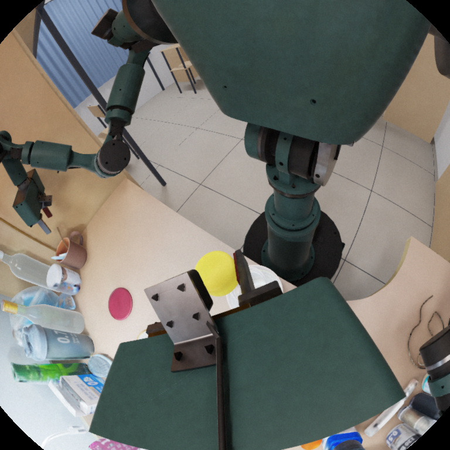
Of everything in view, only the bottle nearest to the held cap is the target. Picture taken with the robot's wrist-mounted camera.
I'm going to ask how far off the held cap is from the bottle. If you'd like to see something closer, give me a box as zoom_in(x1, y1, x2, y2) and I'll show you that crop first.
zoom_in(150, 190, 290, 330)
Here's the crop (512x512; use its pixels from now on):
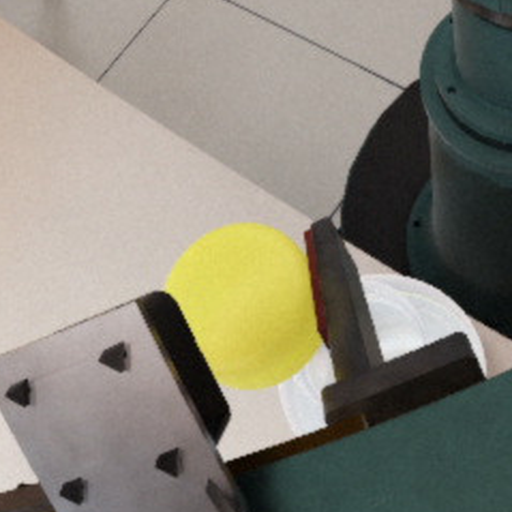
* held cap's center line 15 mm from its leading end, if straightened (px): (239,302)
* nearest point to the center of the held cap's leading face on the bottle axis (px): (349,338)

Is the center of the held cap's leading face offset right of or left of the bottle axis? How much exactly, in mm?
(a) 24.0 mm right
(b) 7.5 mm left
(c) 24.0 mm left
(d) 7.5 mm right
c
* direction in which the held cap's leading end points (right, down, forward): [0.36, 0.53, 0.77]
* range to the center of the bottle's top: 19.5 cm
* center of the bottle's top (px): (355,345)

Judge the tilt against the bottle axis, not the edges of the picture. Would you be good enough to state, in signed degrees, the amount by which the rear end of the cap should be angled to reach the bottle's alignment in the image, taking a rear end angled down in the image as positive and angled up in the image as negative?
+6.3°

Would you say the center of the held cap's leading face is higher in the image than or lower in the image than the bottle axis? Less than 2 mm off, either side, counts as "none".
higher

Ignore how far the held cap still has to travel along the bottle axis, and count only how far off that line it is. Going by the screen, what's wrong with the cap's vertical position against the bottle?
It's high

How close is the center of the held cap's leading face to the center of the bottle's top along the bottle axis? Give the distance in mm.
Unclear when looking along the axis: probably 0 to 17 mm. A look from the side would settle it.
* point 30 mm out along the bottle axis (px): (336,323)

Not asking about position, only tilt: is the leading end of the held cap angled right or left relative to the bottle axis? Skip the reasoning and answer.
right

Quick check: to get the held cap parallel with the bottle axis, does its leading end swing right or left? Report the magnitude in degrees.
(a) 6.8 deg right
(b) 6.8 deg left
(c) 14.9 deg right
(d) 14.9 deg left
b
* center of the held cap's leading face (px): (256,315)
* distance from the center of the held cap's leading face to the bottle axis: 25.1 mm
